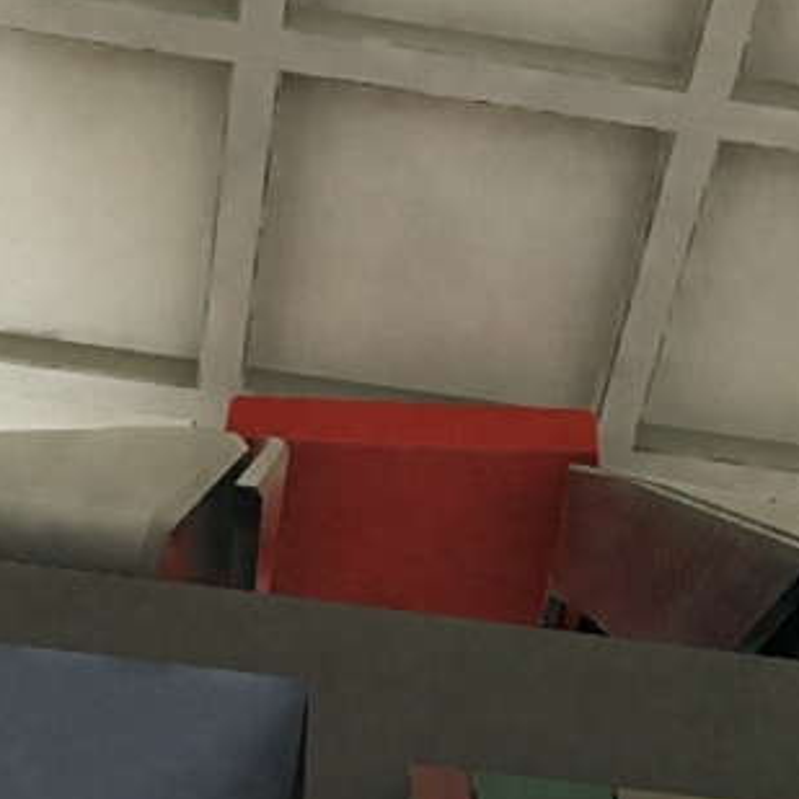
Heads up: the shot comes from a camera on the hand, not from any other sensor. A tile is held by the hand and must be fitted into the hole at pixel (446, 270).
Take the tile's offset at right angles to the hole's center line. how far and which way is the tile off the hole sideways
2.1 mm left
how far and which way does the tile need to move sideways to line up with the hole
2.1 mm right
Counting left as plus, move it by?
-2.1 mm
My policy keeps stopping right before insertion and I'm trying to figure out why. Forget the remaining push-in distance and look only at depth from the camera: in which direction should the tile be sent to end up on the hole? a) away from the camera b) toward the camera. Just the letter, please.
b
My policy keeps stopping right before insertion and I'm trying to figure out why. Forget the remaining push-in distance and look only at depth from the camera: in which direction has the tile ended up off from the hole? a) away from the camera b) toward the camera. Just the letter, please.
a
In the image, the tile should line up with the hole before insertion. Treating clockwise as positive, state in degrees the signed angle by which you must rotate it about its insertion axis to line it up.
+7°
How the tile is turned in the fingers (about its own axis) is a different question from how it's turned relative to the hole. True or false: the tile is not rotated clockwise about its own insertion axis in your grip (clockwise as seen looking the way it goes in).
True
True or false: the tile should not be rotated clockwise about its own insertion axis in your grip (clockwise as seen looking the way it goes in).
False
